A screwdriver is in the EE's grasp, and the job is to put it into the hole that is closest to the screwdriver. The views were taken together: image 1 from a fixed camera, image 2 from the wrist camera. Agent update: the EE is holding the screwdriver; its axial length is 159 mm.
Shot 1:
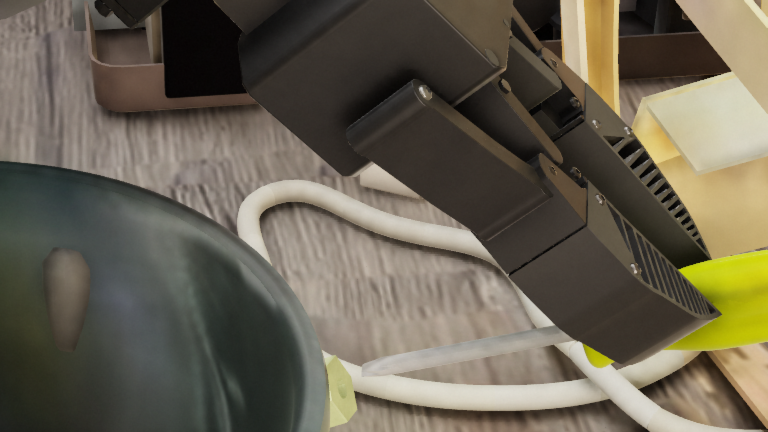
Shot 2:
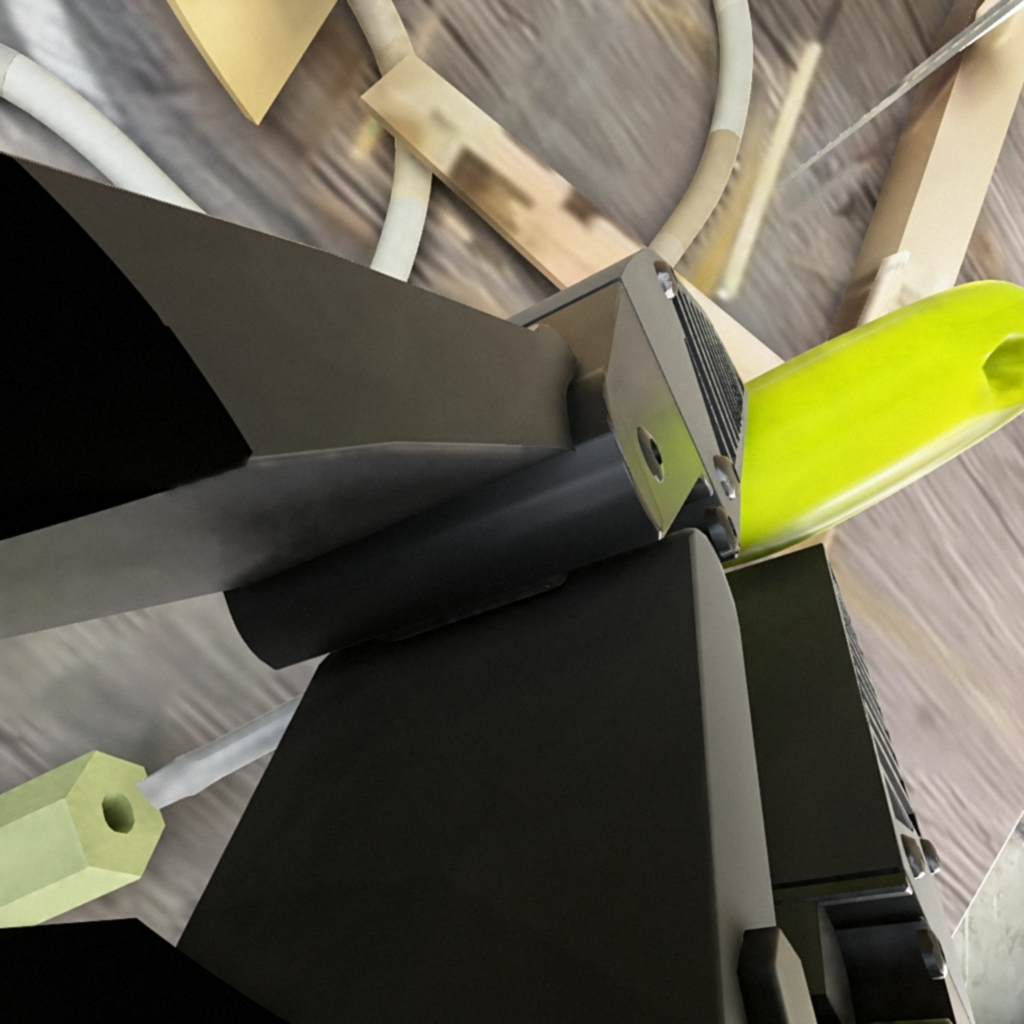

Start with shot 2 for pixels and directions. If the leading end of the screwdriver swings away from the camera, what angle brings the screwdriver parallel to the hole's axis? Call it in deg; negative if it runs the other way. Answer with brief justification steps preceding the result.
If it were straight, the screwdriver would be seen about 53° from end-on
It's seen about 60° from end-on
Its back end leans 60 - 53 = 7° further from the camera, so its leading end points nearer to the camera
Answer: 7
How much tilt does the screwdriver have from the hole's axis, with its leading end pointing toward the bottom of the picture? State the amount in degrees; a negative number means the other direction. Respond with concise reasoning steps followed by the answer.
Leading end at [146, 797]
50 mm back along its center line: [426, 649]
If it were straight, that would be at [424, 668]
The difference has a component of 18.0 px toward the top of the picture
At about 6.53 px/mm, that's 18.0 / 6.53 = 2.8 mm
Its back end leans asin(2.8 / 50) = 3° that way, so its leading end points toward the bottom of the picture
Answer: 3
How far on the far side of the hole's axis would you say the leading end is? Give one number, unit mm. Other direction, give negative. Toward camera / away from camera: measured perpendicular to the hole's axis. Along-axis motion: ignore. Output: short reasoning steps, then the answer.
Shot 2: leading end at [146, 797], hole at [118, 812]
Shot 1: leading end at [362, 370], hole at [341, 388]
Let g be the gap along the axis, d the offset away from shot 2's camera, and s the offset downward in shot 2
s ≈ -0.4 mm
In shot 2 it looks 4.3 mm out along the axis: 0.78 g + 0.63 d = 4.3
In shot 1 it looks -3.5 mm across the axis (down is positive): 0.97 d + 0.24 s = -3.5
Solving: g = 8.3 mm, d = -3.5 mm
Answer: -3.5
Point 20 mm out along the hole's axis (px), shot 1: [399, 371]
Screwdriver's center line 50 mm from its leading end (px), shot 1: [518, 341]
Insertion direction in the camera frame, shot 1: [-0.90, 0.30, 0.32]
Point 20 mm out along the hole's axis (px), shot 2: [221, 765]
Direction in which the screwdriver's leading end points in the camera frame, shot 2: [-0.88, 0.47, -0.01]
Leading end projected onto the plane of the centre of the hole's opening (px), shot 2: [102, 817]
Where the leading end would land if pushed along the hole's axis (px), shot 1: [338, 377]
